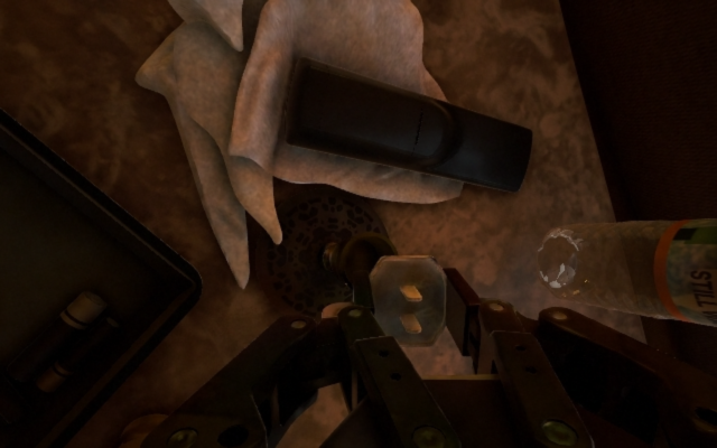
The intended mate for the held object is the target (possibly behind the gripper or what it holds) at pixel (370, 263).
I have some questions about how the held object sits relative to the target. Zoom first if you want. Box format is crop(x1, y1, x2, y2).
crop(300, 210, 490, 400)
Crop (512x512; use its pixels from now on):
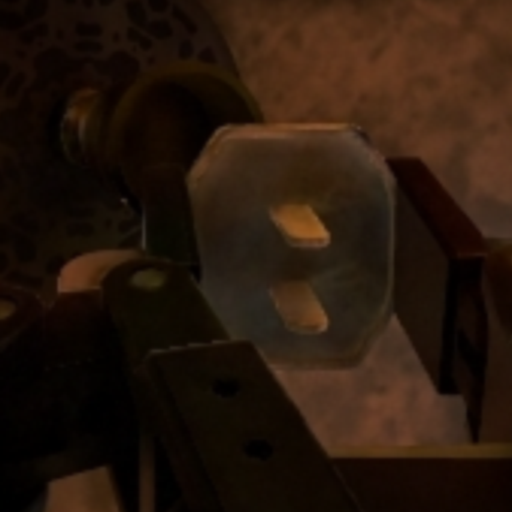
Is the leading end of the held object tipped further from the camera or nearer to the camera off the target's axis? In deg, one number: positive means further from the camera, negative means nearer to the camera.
13
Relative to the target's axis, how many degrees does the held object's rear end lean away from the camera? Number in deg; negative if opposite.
-13
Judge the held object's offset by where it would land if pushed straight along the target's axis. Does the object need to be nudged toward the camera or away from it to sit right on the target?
Toward it
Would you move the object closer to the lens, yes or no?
Yes
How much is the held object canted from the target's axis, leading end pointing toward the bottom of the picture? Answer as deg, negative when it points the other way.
-13
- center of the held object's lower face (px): [286, 245]
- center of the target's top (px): [189, 145]
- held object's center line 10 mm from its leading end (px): [298, 265]
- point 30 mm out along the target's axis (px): [261, 156]
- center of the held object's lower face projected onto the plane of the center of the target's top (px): [247, 231]
